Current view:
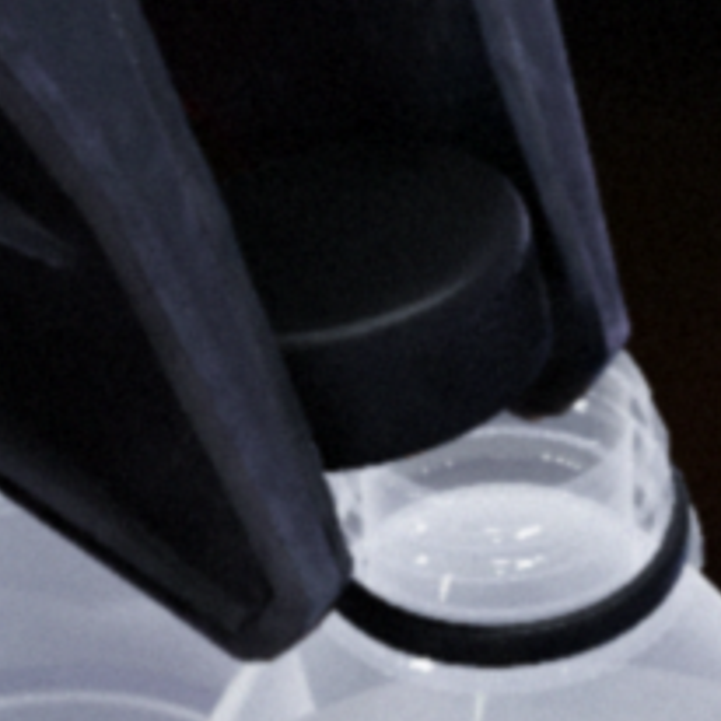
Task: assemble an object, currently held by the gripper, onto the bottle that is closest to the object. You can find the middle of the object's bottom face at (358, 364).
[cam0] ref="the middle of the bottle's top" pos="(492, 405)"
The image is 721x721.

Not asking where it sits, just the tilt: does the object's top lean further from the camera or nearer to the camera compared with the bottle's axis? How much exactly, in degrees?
8° further

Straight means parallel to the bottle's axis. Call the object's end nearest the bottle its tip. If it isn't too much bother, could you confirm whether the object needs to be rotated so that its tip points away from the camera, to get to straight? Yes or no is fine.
Yes

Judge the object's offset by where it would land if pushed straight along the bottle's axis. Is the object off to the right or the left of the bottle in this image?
The left

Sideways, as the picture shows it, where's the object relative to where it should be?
Too far left

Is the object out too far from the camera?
No

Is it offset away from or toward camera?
Toward

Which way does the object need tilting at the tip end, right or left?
Left

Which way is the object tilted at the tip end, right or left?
Right
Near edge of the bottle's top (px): (500, 509)
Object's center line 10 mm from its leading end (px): (333, 253)
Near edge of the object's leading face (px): (358, 471)
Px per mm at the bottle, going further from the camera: 8.1
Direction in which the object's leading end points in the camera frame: [0.21, 0.85, 0.49]
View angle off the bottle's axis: 50°
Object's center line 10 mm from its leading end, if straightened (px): (351, 261)
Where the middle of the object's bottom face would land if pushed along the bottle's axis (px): (364, 452)
